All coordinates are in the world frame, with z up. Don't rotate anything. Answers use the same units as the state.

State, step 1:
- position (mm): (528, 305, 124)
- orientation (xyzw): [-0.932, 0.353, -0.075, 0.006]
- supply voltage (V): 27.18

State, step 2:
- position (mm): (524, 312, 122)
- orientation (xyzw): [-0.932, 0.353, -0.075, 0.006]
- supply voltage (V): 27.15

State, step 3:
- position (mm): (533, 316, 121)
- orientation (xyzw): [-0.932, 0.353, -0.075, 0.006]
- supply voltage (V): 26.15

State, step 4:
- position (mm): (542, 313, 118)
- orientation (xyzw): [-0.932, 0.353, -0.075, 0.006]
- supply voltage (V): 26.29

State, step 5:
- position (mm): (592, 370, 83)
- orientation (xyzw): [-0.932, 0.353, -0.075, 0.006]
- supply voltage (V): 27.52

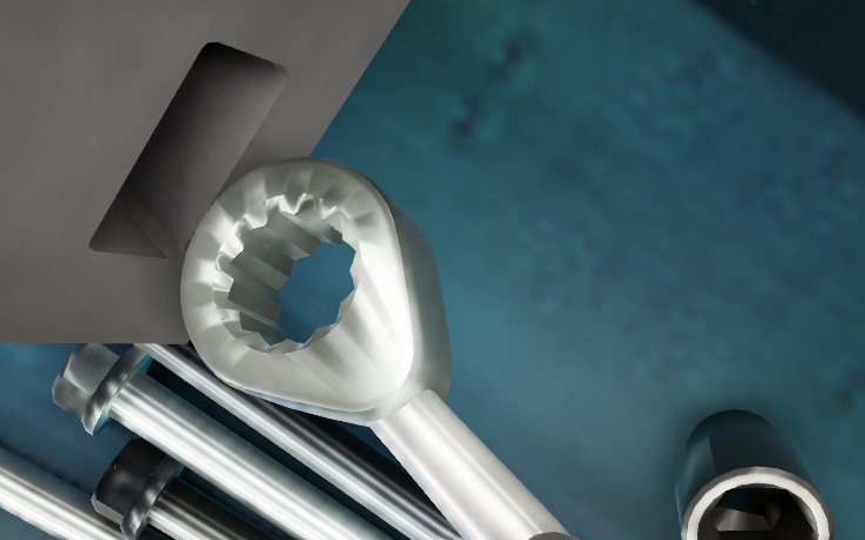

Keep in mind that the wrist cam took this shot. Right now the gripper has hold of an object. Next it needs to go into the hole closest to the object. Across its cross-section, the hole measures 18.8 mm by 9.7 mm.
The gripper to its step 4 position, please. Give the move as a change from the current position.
(-50, -57, 35)
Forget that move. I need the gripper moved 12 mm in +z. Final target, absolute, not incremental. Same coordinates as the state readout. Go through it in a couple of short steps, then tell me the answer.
Now at (592, 370, 83)
Move by (0, 0, 12)
x: 592 + 0 = 592
y: 370 + 0 = 370
z: 83 + 12 = 95
Answer: (592, 370, 95)
